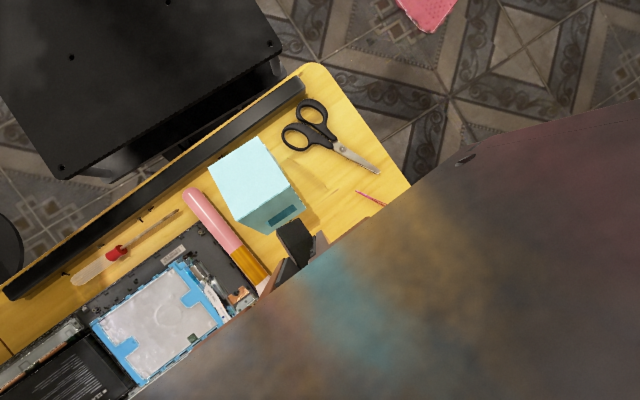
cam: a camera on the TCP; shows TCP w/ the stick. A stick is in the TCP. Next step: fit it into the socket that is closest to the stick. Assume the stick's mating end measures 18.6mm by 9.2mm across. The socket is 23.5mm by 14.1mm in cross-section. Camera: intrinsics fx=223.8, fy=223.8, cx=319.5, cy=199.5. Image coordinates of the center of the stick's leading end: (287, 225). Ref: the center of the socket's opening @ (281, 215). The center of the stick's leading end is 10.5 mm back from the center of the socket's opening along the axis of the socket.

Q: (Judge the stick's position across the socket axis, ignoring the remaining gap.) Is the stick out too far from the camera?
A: No

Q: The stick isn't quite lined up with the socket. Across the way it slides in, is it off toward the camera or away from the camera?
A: toward

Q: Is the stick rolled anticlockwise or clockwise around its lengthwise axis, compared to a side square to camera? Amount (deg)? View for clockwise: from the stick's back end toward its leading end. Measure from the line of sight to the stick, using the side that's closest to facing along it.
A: 14° clockwise

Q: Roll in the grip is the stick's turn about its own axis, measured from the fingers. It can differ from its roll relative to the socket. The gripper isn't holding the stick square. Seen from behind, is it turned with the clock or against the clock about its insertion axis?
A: It's turned with the clock.

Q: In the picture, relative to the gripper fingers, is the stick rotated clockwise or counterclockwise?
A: It's rotated clockwise.

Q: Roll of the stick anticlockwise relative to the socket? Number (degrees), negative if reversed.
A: -21

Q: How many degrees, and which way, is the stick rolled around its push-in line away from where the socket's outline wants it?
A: 21° clockwise.

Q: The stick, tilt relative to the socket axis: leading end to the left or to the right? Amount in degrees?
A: 1° left
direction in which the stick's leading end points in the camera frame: [-0.56, -0.76, 0.34]
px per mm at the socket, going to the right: 1.4
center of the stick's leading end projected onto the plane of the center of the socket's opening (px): (279, 213)
